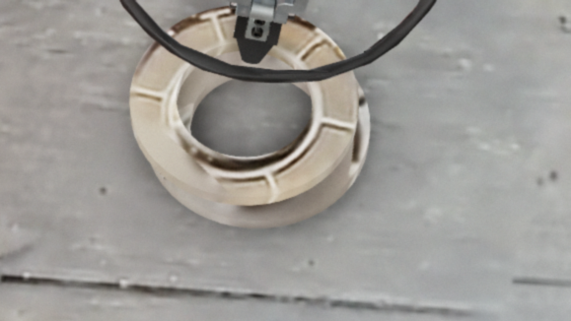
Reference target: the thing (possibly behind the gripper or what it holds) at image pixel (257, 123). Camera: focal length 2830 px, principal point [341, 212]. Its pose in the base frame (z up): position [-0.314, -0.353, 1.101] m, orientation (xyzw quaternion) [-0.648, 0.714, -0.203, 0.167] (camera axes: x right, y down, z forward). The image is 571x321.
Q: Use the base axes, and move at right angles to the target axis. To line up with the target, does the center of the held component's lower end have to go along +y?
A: No
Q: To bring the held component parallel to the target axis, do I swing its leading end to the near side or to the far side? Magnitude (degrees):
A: Far side, 0.2°
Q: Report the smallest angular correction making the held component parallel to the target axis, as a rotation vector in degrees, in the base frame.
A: [-1, 0, 0]
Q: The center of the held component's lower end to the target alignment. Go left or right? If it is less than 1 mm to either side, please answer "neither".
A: Right
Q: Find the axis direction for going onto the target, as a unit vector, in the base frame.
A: [0.00, 0.00, -1.00]
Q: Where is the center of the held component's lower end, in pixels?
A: [244, 107]
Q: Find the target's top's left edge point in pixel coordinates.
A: [143, 123]
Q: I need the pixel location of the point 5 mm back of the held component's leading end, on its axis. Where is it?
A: [244, 101]
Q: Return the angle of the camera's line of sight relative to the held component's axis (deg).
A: 32.8°
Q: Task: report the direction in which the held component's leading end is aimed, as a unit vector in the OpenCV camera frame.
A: [-0.04, 0.51, 0.86]
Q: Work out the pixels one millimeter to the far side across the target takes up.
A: 1.9
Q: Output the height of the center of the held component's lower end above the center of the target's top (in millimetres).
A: 13.9 mm
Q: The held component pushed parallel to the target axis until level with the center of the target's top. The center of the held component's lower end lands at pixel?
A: [244, 123]
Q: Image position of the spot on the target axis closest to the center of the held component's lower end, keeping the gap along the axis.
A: [257, 106]
